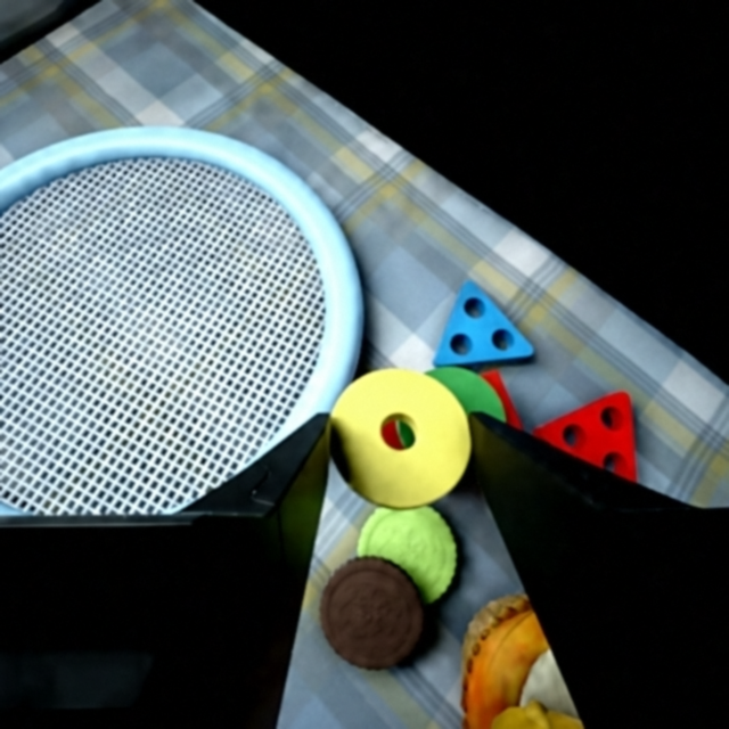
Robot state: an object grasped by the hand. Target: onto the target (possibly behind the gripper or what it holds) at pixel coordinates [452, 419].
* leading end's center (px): (397, 438)
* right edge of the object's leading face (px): (464, 438)
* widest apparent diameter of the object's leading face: 137 px
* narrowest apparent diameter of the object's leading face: 129 px
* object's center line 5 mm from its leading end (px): (399, 433)
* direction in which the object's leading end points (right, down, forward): [-0.02, 0.48, 0.88]
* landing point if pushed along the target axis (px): (390, 441)
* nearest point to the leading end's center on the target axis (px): (471, 411)
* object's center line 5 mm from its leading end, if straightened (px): (399, 437)

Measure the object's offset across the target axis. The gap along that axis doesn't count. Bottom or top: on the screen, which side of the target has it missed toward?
bottom

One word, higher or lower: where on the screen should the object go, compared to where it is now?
higher

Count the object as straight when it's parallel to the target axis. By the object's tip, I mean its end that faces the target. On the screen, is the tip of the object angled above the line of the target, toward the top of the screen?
No

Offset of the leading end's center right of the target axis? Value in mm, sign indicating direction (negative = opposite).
-25
